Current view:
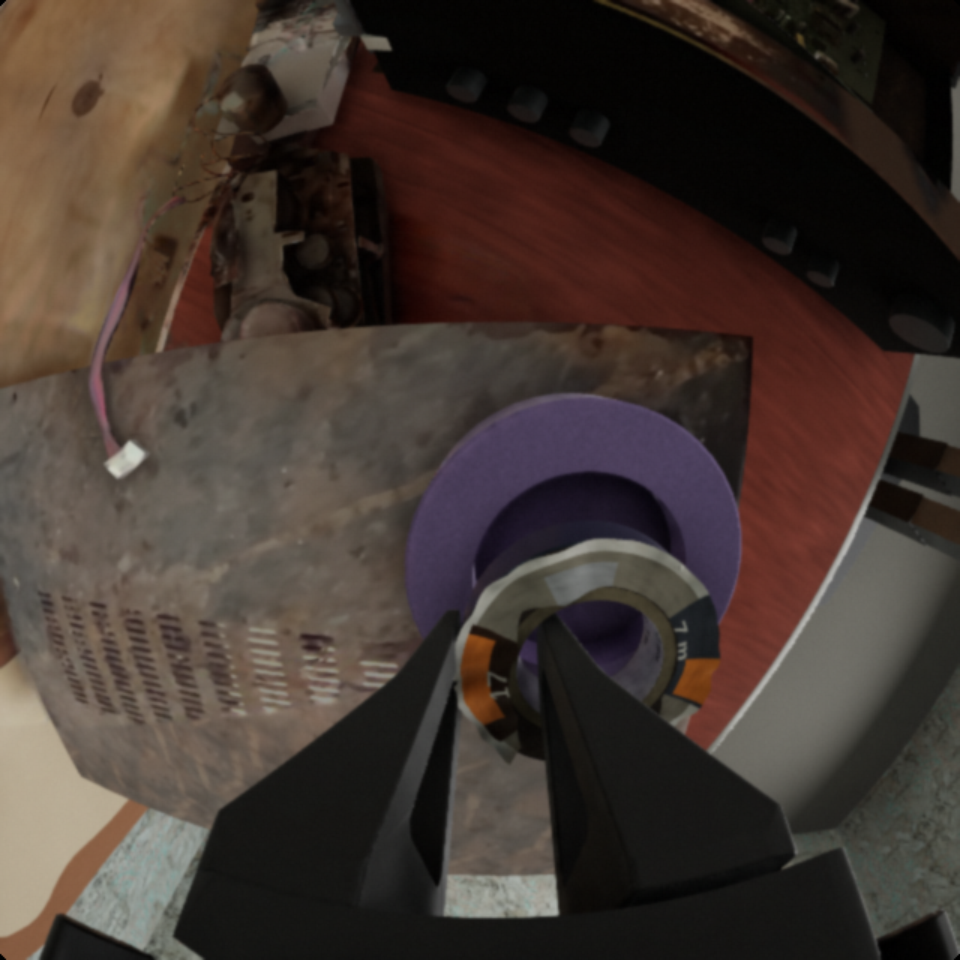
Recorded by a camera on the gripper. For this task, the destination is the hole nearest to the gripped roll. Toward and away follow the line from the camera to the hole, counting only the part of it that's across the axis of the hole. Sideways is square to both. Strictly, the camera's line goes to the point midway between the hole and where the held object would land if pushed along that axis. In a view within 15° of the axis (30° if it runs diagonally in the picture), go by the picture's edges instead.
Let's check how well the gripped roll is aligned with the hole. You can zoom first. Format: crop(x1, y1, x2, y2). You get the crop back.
crop(350, 390, 740, 780)
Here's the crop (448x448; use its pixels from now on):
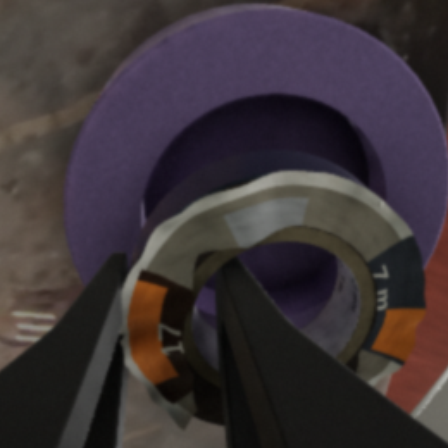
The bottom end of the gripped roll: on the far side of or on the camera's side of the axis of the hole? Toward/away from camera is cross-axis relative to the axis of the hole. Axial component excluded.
Far side
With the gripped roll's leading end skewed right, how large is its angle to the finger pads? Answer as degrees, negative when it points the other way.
1
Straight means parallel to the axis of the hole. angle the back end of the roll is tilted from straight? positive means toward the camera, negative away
+4°
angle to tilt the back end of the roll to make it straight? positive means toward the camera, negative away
-4°
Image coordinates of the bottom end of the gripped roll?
(265, 279)
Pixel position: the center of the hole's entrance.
(268, 218)
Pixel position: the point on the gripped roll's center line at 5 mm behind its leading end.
(268, 289)
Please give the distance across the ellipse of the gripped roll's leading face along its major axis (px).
265 px
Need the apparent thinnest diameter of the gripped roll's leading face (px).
229 px
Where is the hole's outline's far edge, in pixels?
(301, 312)
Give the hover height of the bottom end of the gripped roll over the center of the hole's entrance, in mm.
15.6 mm
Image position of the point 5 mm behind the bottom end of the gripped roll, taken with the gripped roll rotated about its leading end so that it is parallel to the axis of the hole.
(268, 291)
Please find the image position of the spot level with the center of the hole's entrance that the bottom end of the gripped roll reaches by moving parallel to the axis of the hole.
(254, 247)
